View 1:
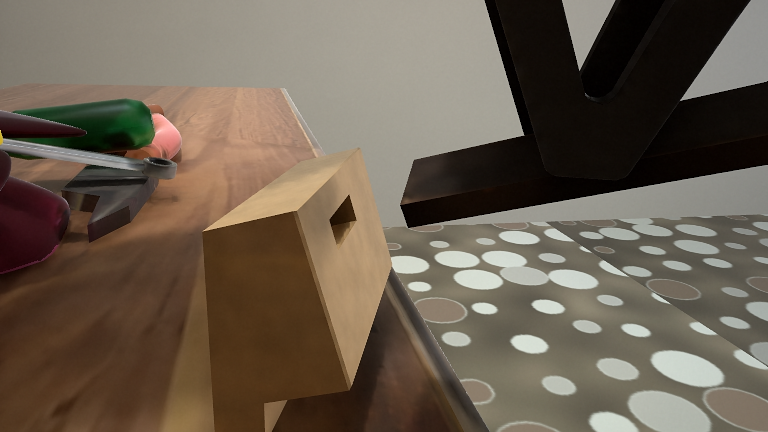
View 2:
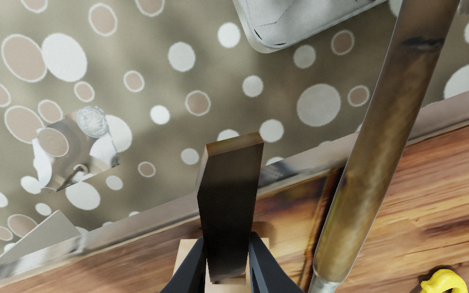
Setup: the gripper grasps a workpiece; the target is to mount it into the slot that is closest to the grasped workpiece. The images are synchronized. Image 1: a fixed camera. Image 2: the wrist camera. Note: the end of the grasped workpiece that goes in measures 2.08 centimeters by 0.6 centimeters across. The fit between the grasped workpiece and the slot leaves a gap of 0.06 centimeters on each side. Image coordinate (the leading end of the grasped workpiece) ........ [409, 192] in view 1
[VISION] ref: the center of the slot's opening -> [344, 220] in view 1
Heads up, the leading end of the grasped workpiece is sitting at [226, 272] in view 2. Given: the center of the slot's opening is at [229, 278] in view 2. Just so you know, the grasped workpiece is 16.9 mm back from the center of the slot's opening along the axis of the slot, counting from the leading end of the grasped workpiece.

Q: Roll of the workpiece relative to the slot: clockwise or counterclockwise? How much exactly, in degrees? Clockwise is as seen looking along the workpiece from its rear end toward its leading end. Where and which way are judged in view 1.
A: counterclockwise, 15 deg
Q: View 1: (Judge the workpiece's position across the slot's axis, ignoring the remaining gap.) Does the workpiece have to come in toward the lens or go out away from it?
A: out
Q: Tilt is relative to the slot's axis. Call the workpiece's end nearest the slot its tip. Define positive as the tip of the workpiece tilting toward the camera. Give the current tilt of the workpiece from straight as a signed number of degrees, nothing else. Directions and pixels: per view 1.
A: -5
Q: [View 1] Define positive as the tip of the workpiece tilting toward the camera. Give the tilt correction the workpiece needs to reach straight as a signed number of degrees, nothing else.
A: 5
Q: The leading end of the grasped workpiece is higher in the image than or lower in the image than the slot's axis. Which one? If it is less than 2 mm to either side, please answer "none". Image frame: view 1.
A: higher
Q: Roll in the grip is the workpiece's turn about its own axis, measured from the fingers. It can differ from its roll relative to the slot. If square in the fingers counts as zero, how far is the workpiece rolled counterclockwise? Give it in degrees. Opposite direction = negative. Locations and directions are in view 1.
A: 12
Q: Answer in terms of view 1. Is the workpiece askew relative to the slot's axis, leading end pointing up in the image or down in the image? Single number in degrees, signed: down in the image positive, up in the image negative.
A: -1
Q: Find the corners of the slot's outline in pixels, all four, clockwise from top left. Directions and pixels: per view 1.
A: [349, 194], [356, 220], [338, 250], [329, 219]
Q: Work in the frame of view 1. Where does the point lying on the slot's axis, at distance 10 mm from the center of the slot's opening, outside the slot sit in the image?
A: [384, 211]
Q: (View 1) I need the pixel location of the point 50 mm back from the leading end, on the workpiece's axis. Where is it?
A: [645, 145]
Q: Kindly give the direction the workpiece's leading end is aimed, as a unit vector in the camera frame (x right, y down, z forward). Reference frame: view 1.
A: [-0.94, 0.18, 0.30]
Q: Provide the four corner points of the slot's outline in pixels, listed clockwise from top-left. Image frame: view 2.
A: [213, 272], [245, 272], [246, 284], [212, 284]
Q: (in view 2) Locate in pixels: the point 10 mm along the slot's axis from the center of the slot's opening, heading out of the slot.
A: [227, 271]
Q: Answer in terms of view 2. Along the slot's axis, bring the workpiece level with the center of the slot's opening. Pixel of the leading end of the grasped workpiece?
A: [229, 283]
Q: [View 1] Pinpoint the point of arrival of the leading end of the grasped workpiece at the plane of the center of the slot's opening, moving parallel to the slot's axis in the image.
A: [340, 207]
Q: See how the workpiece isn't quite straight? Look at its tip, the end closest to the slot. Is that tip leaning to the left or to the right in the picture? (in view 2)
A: Left
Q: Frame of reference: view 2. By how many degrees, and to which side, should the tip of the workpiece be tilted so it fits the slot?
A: 5° to the right
